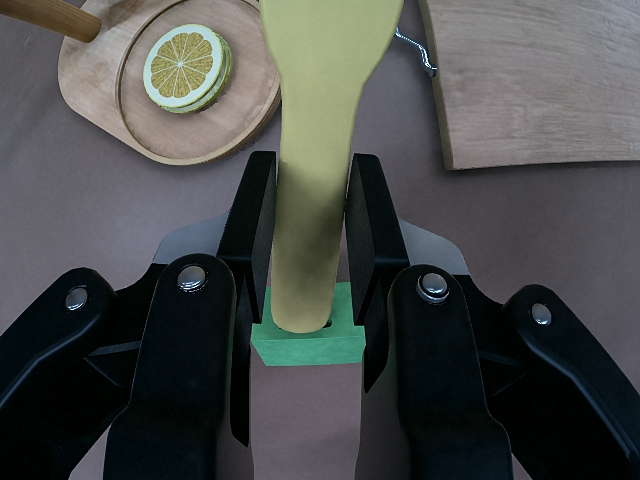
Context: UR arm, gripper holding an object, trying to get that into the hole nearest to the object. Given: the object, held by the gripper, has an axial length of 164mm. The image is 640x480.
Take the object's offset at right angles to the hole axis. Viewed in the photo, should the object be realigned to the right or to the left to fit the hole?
Right

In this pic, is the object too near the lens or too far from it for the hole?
Too near

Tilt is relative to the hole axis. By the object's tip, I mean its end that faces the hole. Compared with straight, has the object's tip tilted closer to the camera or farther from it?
Farther from the camera.

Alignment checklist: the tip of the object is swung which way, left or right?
left
